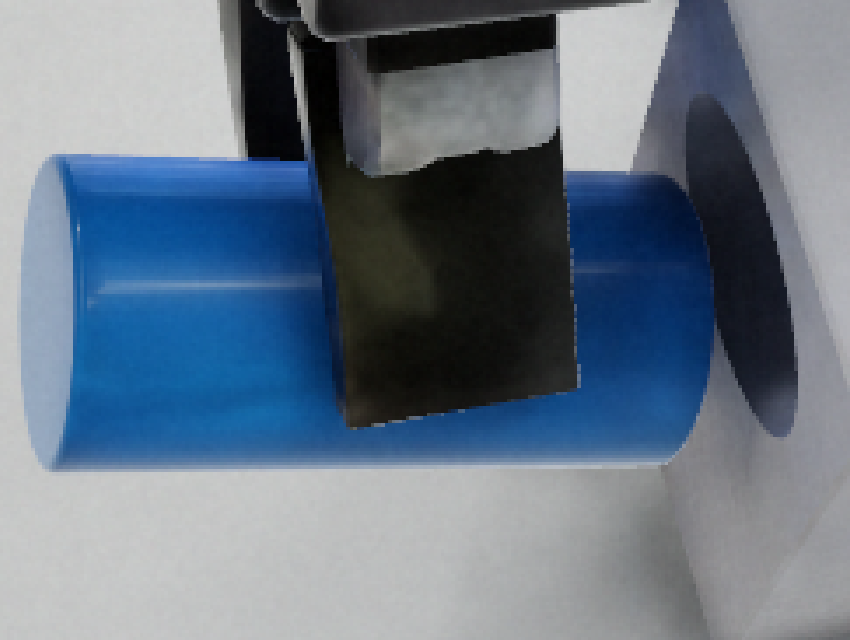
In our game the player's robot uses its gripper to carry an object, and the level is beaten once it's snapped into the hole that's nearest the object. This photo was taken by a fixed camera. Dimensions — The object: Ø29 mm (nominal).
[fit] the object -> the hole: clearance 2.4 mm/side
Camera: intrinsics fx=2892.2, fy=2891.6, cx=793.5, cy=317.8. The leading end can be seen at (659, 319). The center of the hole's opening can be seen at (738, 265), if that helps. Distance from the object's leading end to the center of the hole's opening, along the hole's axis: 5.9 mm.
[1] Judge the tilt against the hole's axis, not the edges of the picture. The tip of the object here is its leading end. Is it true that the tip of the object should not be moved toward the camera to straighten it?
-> No
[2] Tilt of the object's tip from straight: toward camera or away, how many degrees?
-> Away, 12°
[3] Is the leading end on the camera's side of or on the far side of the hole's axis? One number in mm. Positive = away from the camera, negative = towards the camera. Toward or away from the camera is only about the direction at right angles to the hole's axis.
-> +14.1
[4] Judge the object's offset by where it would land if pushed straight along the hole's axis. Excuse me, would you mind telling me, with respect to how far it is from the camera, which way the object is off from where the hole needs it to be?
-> Too far from the camera
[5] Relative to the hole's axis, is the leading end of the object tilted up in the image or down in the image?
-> down
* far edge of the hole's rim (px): (703, 275)
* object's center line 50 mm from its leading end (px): (155, 314)
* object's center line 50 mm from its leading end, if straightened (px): (157, 439)
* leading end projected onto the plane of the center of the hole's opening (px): (716, 305)
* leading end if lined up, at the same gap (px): (679, 280)
